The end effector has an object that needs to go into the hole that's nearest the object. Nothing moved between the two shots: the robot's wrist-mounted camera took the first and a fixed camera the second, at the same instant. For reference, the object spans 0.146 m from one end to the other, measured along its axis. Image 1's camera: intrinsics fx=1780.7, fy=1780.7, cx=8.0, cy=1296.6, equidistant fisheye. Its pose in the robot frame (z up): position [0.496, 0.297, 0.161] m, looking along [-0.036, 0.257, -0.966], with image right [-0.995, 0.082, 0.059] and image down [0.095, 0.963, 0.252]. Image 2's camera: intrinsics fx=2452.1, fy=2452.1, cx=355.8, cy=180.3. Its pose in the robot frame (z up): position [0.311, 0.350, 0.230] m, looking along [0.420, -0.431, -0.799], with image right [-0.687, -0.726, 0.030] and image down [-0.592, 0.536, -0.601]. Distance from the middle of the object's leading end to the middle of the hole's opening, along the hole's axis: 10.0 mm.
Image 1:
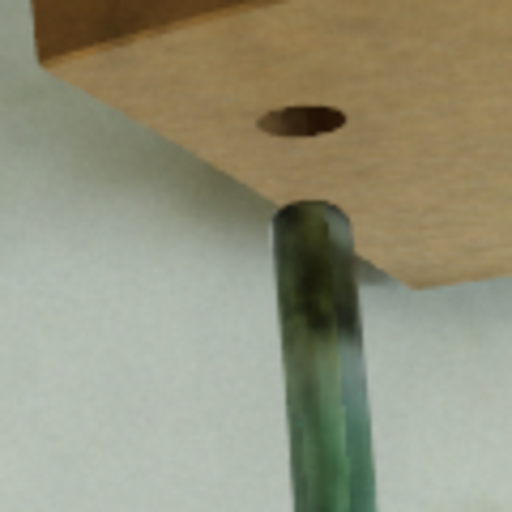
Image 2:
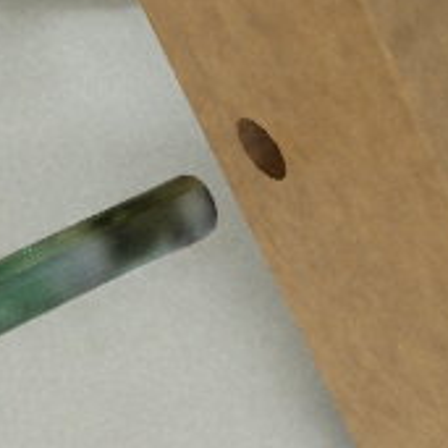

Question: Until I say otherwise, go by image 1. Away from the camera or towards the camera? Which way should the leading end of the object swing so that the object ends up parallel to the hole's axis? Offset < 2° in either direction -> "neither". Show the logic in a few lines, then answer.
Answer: If it were straight, the object would be seen about 71° from end-on
It's seen about 59° from end-on
Its back end leans 71 - 59 = 12° towards the camera, so its leading end points away from the camera
Answer: towards

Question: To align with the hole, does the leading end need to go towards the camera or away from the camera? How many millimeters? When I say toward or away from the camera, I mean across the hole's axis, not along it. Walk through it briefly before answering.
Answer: Image 1: leading end at [309, 214], hole at [301, 121]
Image 2: leading end at [202, 201], hole at [261, 149]
Let g be the gap along the axis, d the offset away from image 1's camera, and s the offset to the right in image 1
s ≈ -0.4 mm
In image 1 it looks 10.0 mm out along the axis: 0.93 g + 0.38 d = 10.0
In image 2 it looks 1.0 mm across the axis (down is positive): 0.7 d + 0.71 s = 1.0
Solving: g = 10.0 mm, d = 1.8 mm
Answer: towards, 1.8 mm

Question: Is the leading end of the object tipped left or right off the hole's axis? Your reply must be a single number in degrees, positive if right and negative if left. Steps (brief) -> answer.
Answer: Leading end at [309, 214]
30 mm back along its center line: [330, 472]
If it were straight, that would be at [338, 489]
The difference has a component of 6.1 px left
At about 10.12 px/mm, that's 6.1 / 10.12 = 0.6 mm
Its back end leans asin(0.6 / 30) = 1° that way, so its leading end points right
Answer: 1
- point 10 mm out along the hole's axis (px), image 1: [312, 208]
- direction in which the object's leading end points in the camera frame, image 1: [-0.02, -1.00, -0.06]
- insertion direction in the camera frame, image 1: [-0.08, -0.96, -0.26]
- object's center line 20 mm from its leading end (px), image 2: [70, 263]
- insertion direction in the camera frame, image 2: [0.73, -0.54, 0.43]
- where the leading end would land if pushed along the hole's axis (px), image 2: [262, 159]
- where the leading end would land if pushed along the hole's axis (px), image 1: [299, 128]

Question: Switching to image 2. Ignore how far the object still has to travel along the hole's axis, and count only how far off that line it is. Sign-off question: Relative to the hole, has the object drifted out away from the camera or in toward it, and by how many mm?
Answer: Out away from the camera, 1.6 mm

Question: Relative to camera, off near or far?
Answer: Far
